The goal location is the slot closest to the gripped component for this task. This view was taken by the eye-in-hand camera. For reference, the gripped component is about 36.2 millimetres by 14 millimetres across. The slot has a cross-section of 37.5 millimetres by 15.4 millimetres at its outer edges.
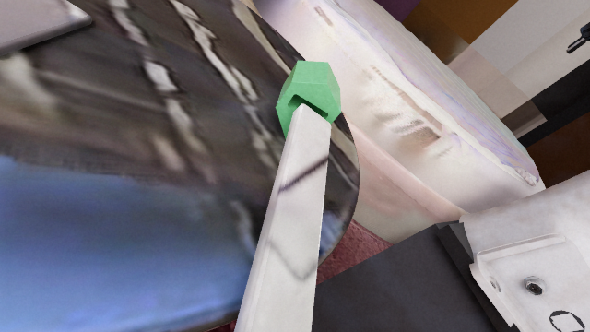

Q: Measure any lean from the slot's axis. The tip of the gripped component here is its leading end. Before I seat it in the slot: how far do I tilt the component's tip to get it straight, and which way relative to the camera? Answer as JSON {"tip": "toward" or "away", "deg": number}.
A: {"tip": "away", "deg": 6}
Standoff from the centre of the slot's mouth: 4.5 mm
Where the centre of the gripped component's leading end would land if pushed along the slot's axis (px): (313, 114)
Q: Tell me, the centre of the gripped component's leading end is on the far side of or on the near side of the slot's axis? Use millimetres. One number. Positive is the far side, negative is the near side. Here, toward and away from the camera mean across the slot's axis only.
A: 4.0
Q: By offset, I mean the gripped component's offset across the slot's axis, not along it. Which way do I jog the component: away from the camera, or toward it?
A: toward
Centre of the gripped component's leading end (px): (313, 117)
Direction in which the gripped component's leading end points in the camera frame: [0.16, -0.73, 0.67]
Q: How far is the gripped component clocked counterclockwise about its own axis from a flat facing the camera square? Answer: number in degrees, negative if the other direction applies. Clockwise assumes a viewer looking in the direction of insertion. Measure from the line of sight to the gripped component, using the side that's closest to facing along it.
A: -32
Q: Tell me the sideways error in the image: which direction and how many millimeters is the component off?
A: Right, 5.5 mm
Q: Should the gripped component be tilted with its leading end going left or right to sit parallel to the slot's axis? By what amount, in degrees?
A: 2 degrees left
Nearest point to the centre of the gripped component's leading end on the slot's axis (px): (307, 112)
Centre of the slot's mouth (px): (307, 110)
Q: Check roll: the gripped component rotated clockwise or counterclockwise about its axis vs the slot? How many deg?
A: 8 degrees clockwise
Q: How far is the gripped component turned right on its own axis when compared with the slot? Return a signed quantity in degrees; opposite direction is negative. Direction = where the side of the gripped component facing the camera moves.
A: 8
